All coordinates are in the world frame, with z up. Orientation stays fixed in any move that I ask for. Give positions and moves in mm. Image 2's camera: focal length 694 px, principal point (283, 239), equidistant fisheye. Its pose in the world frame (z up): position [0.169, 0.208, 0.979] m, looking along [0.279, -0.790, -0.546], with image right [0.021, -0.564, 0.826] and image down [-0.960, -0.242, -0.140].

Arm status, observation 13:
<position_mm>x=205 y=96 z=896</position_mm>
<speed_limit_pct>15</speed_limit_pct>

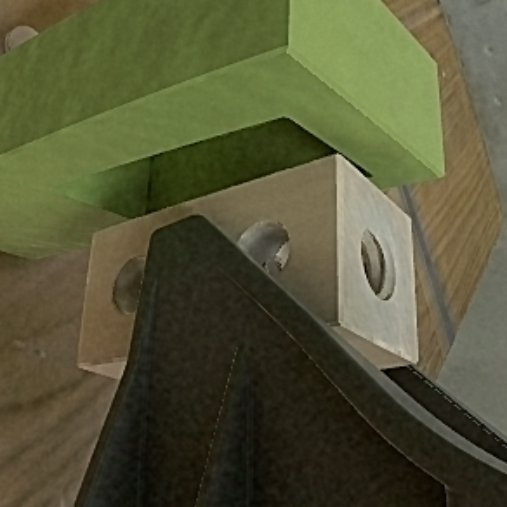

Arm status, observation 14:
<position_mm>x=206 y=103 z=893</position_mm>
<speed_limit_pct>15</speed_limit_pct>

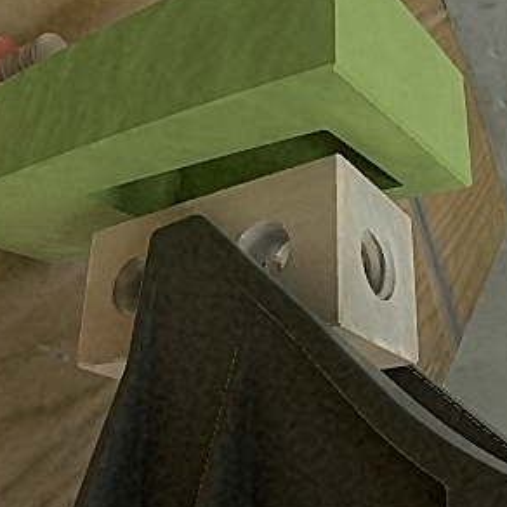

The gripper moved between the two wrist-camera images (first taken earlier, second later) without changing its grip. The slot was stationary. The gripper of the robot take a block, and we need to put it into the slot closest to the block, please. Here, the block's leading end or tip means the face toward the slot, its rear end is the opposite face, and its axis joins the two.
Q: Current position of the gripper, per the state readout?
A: x=206 y=103 z=893
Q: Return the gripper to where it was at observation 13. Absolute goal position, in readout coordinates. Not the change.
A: x=205 y=96 z=896
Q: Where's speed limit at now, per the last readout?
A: 15%
